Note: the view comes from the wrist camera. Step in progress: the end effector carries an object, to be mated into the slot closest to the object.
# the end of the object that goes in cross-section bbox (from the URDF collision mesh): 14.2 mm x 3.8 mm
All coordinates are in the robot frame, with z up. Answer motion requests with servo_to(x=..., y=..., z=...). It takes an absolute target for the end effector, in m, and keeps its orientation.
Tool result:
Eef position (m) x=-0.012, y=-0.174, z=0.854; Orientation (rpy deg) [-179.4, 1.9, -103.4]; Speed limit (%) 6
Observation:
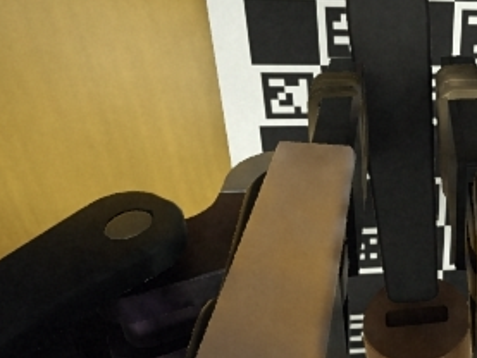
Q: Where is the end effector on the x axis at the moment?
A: -0.012 m

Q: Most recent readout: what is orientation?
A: [-179.4, 1.9, -103.4]
